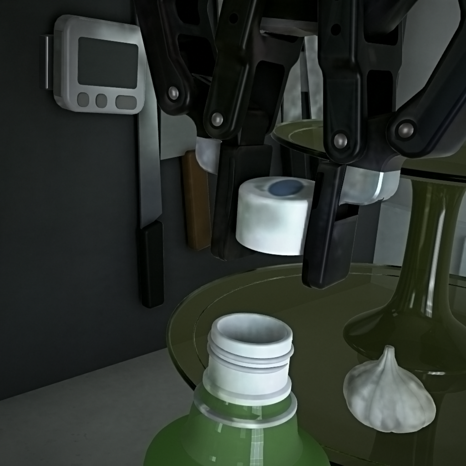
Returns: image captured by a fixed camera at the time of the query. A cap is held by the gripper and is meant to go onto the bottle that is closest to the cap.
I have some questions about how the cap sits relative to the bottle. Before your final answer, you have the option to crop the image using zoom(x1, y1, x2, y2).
zoom(180, 120, 420, 360)
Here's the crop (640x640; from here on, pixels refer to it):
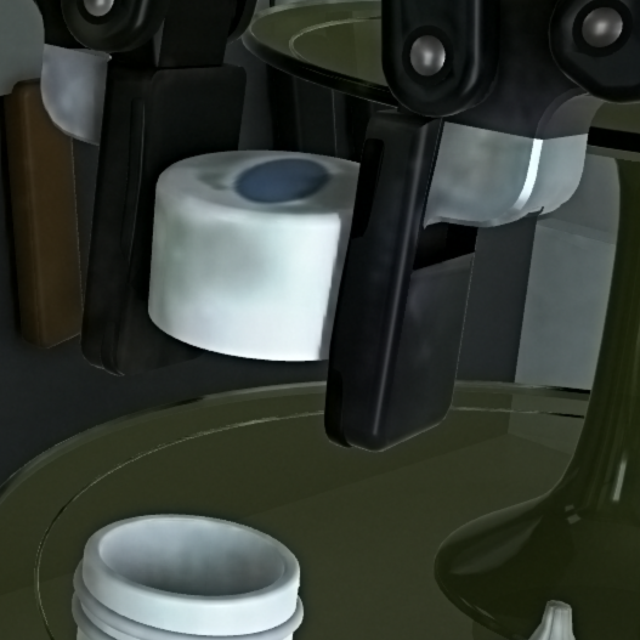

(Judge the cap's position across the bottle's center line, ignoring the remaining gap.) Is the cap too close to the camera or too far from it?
Too far

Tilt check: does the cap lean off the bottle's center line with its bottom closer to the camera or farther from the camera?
Farther

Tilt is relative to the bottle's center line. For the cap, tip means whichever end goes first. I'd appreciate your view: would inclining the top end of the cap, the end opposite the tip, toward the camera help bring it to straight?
No

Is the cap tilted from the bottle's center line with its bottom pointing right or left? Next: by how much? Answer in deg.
Right, 2°

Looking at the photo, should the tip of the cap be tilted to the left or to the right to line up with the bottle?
To the left.

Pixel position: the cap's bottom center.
(272, 316)

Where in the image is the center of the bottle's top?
(192, 554)

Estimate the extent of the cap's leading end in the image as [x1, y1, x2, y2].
[148, 276, 398, 361]

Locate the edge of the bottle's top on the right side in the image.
(301, 565)

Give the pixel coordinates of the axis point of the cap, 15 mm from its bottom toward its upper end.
(281, 196)

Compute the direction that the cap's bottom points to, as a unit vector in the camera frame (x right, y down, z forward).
[-0.04, 0.94, 0.33]

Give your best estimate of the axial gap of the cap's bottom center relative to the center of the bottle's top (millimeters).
27.2 mm

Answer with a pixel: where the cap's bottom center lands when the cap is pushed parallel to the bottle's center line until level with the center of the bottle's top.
(251, 526)
